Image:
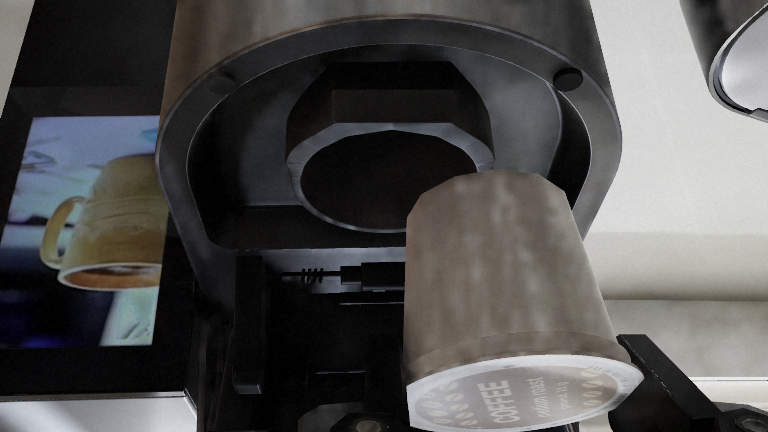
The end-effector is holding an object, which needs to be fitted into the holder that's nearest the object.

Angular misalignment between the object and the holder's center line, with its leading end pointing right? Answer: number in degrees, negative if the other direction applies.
-1
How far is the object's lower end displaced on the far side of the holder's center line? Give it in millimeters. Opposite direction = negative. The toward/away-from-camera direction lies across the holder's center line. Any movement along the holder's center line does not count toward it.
-13
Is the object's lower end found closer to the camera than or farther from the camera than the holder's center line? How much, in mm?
13 mm closer
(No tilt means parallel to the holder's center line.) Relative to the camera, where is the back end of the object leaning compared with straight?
Away from the camera
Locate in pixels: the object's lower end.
(486, 211)
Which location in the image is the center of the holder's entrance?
(389, 183)
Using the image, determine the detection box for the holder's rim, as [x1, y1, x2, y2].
[301, 128, 477, 228]
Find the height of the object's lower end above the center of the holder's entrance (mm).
20
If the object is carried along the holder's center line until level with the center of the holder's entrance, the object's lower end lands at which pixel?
(477, 143)
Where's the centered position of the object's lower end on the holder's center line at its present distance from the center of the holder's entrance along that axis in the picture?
(392, 248)
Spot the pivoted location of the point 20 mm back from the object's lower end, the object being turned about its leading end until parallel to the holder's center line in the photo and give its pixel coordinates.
(496, 289)
